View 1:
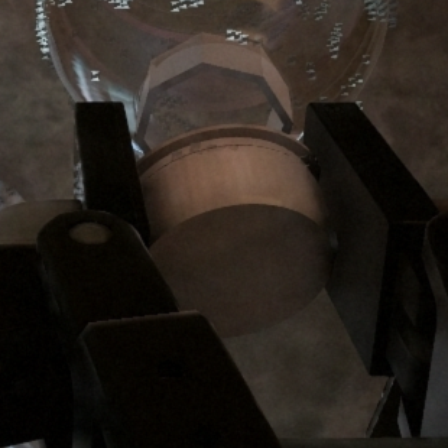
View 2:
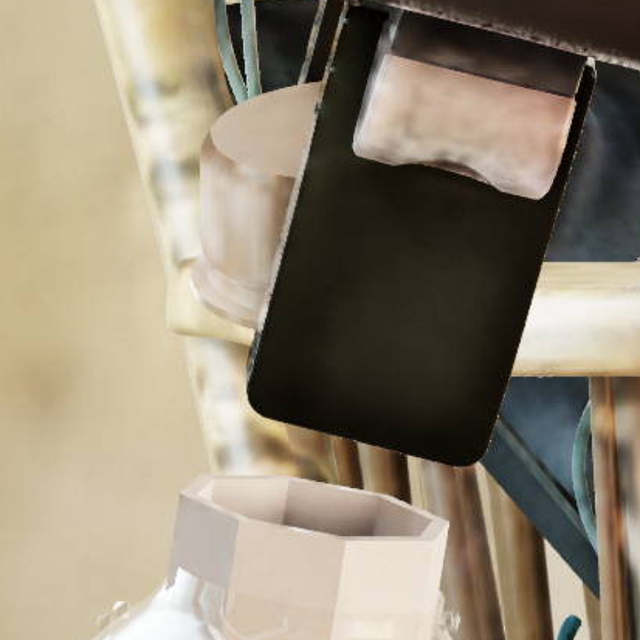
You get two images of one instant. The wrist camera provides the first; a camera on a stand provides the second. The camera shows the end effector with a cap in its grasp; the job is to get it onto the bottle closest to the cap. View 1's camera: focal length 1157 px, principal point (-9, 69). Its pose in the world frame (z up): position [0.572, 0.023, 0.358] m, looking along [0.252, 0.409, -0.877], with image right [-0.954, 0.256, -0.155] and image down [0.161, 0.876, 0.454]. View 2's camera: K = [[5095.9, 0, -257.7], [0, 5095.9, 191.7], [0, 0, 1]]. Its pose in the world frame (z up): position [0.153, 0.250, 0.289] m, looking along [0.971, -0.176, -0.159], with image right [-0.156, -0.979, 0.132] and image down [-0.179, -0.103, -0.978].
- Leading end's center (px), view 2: (360, 279)
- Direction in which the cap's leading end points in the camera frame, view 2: [0.08, 0.94, 0.34]
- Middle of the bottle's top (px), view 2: (314, 507)
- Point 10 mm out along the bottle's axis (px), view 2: (331, 399)
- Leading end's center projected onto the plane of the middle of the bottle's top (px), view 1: (214, 127)
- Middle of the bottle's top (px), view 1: (212, 132)
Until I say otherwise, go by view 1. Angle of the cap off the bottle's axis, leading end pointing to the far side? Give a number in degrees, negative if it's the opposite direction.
-12
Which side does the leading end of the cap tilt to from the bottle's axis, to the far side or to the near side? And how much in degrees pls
12° to the near side
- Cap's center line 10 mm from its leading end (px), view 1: (232, 253)
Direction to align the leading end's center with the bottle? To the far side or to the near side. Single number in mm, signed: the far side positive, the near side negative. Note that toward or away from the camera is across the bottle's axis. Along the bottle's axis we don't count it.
1
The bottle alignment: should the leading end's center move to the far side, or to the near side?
Far side
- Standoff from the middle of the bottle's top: 21 mm
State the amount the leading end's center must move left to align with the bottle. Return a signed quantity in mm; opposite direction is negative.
0
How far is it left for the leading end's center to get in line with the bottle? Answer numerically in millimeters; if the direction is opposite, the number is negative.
0
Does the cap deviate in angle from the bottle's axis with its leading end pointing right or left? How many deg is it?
11° left
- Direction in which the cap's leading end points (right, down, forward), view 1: [-0.06, -0.62, 0.79]
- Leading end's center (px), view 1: (216, 201)
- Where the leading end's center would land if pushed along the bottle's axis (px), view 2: (324, 509)
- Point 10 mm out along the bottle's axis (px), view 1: (213, 165)
